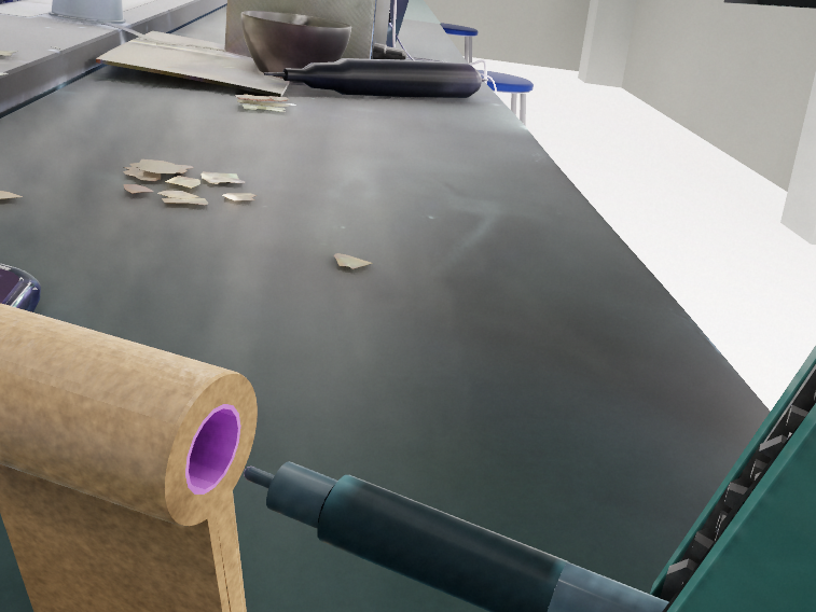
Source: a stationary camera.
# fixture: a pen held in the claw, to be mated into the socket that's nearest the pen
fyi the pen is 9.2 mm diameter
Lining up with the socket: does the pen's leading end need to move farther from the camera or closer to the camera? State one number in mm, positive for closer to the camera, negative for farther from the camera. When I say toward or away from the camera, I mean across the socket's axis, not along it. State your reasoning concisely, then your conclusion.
Leading end at [244, 471], socket at [214, 449]
Gap along the axis ≈ 6.3 mm
Pushed straight in, it lands at [205, 458]
Its miss has a component of 5.1 px closer to the camera
Scale that way ≈ 3.51 px/mm
Offset = 5.1 / 3.51 = 1.5 mm
Answer: -1.5
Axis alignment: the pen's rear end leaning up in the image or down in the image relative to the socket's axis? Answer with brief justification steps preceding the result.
Leading end at [244, 471]
30 mm back along its center line: [444, 552]
If it were straight, that would be at [447, 536]
The difference has a component of 16.4 px down in the image
At about 8.07 px/mm, that's 16.4 / 8.07 = 2.0 mm
Its rear end leans asin(2.0 / 30) = 4° that way, so its leading end points up in the image
Answer: Down
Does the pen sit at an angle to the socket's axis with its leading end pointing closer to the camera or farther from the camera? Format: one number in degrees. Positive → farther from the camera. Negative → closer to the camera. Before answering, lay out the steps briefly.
Leading end at [244, 471]
30 mm back along its center line: [444, 552]
If it were straight, that would be at [447, 536]
The difference has a component of 2.8 px farther from the camera
At about 1.94 px/mm, that's 2.8 / 1.94 = 1.4 mm
Its rear end leans asin(1.4 / 30) = 3° that way, so its leading end points closer to the camera
Answer: -3
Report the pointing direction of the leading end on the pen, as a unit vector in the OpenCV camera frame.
[-0.92, -0.30, 0.23]
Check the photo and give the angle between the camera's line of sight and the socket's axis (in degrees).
62
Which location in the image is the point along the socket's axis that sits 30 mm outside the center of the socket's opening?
[409, 511]
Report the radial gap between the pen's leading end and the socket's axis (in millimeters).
2.1
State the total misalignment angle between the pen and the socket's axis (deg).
5
